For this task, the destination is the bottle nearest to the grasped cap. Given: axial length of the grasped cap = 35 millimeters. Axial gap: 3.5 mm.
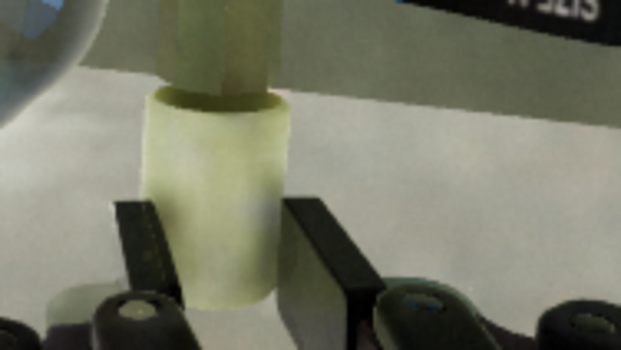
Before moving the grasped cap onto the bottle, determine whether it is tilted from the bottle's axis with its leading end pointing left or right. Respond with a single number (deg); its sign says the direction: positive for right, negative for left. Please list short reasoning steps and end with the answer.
Leading end at (217, 96)
30 mm back along its center line: (210, 258)
If it were straight, that would be at (210, 253)
The difference has a component of 0.7 px right
At about 5.63 px/mm, that's 0.7 / 5.63 = 0.1 mm
Its tail end leans asin(0.1 / 30) = 0° that way
Answer: 0
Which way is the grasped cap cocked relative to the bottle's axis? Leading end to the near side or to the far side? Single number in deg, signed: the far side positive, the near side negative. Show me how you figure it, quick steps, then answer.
Leading end at (217, 96)
30 mm back along its center line: (210, 258)
If it were straight, that would be at (210, 253)
The difference has a component of 5.5 px to the near side
At about 2.6 px/mm, that's 5.5 / 2.6 = 2.1 mm
Its tail end leans asin(2.1 / 30) = 4° that way, so its leading end points to the far side
Answer: 4
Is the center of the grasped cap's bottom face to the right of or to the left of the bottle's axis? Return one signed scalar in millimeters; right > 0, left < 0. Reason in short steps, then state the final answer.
Leading end at (217, 96), bottle at (216, 77)
Gap along the axis ≈ 3.5 mm
Pushed straight on, it lands at (218, 77)
Its miss has a component of 1.5 px right
Scale that way ≈ 5.87 px/mm
Offset = 1.5 / 5.87 = 0.3 mm
Answer: 0.3
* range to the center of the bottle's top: 16.7 cm
